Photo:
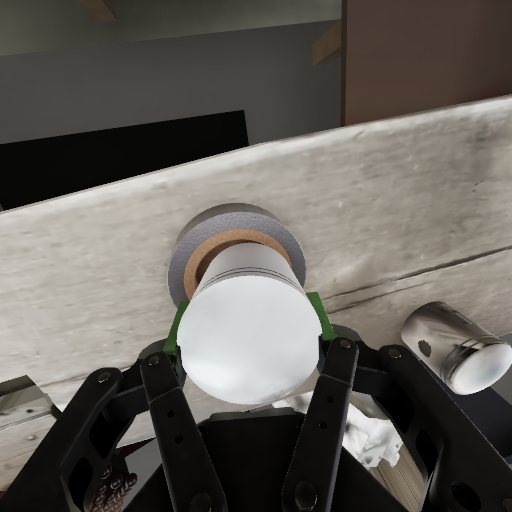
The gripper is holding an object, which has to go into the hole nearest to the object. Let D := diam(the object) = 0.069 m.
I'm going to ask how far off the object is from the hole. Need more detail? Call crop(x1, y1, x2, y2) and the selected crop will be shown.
crop(150, 180, 390, 420)
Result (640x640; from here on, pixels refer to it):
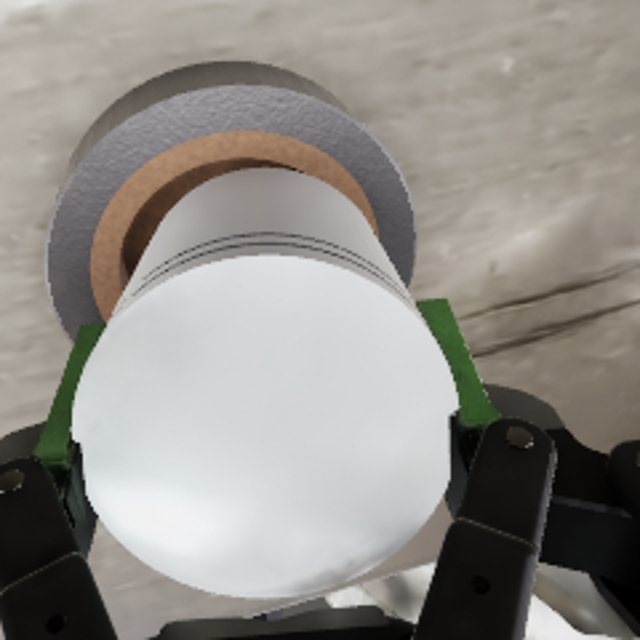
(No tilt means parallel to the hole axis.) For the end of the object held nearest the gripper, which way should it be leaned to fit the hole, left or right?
right
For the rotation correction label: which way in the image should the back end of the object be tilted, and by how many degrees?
Right, 6°
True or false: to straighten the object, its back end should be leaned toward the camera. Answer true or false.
false
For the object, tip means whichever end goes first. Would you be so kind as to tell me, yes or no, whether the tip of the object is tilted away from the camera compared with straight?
Yes
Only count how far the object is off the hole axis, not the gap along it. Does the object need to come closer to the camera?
Yes.
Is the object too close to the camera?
No.
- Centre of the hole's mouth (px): [240, 268]
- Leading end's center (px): [265, 286]
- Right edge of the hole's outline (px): [352, 238]
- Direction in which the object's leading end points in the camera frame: [-0.03, -0.25, 0.97]
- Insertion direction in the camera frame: [-0.18, -0.41, 0.89]
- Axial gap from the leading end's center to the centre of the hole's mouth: 0.0099 m
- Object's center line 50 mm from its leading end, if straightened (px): [300, 405]
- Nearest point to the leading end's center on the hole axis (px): [244, 286]
